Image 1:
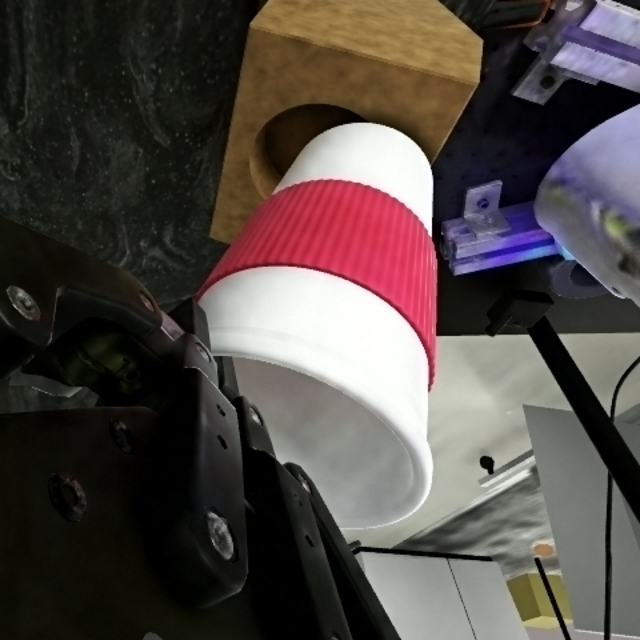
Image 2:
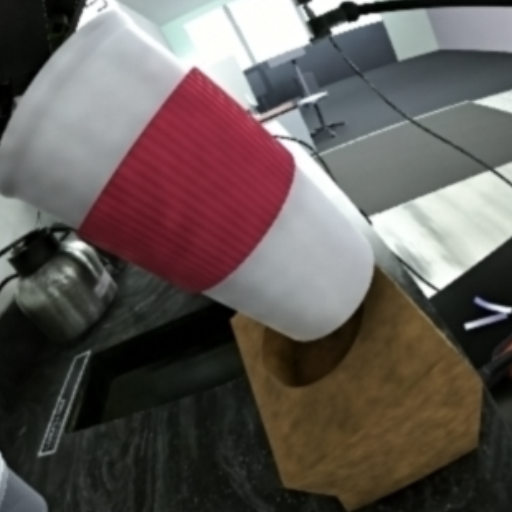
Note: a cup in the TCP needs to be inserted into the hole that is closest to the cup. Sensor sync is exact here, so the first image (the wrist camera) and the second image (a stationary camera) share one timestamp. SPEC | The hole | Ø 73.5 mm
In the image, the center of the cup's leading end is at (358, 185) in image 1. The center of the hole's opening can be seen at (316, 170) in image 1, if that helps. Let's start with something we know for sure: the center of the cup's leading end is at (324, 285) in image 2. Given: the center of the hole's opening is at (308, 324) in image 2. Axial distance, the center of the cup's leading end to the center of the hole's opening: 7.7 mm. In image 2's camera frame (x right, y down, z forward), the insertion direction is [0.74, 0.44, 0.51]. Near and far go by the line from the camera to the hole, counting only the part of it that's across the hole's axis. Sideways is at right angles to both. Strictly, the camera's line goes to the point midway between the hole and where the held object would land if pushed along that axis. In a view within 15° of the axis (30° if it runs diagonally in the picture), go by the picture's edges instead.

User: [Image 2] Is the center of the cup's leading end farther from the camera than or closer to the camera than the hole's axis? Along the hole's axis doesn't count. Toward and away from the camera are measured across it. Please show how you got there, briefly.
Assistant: Image 2: leading end at (324, 285), hole at (308, 324)
Image 1: leading end at (358, 185), hole at (316, 170)
Let g be the gap along the axis, d the offset away from image 2's camera, and s the offset downward in image 2
s ≈ -22.7 mm
In image 2 it looks 3.9 mm out along the axis: 0.76 g + 0.65 d + 0.05 s = 3.9
In image 1 it looks 0.0 mm out along the axis: 0.56 g - 0.79 d + 0.24 s = 0.0
Solving: g = 7.8 mm, d = -1.4 mm
Answer: Closer
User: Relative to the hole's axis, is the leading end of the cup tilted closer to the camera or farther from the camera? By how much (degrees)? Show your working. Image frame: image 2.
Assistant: Leading end at (324, 285)
50 mm back along its center line: (256, 234)
If it were straight, that would be at (258, 235)
The difference has a component of 2.7 px farther from the camera
At about 0.96 px/mm, that's 2.7 / 0.96 = 2.8 mm
Its tail end leans asin(2.8 / 50) = 3° that way, so its leading end points closer to the camera
Answer: Closer, 3°
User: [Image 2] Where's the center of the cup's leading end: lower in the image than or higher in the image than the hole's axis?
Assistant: Higher
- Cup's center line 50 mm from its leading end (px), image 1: (338, 242)
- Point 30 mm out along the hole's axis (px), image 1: (302, 203)
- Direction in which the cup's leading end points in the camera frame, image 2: [0.76, 0.46, 0.46]
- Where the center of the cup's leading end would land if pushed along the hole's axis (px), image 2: (333, 292)
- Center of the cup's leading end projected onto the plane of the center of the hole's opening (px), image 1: (360, 176)
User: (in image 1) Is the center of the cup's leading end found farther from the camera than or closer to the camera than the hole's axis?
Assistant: Closer
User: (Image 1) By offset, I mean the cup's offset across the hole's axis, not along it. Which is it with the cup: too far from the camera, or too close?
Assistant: Too close to the camera, 3.7 mm.
